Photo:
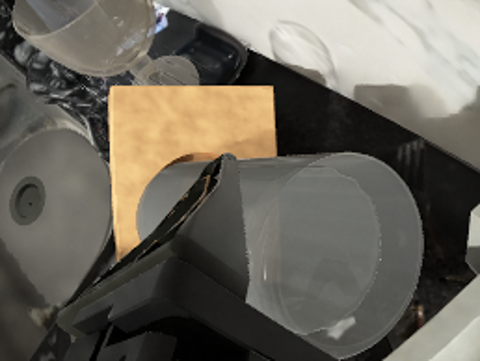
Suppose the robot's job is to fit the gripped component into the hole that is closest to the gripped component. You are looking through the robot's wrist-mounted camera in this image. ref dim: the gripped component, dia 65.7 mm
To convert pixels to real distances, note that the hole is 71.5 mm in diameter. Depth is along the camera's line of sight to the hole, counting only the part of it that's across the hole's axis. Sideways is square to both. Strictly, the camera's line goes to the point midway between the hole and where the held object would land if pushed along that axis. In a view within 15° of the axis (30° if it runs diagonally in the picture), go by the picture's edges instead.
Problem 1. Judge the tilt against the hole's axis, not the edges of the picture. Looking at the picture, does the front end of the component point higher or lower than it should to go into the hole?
lower
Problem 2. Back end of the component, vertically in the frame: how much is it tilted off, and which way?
4°, up
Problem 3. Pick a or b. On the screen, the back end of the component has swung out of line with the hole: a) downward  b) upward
b
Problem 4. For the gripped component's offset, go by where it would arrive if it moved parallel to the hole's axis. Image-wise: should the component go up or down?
Up
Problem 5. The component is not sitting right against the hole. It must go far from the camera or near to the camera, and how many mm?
Far from the camera, by 5.9 mm.
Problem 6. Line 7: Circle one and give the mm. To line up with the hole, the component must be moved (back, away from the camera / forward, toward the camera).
Back, away from the camera, 5.9 mm
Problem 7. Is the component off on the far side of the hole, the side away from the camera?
No
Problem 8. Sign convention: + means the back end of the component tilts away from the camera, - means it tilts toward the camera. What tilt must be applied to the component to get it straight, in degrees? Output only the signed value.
-4
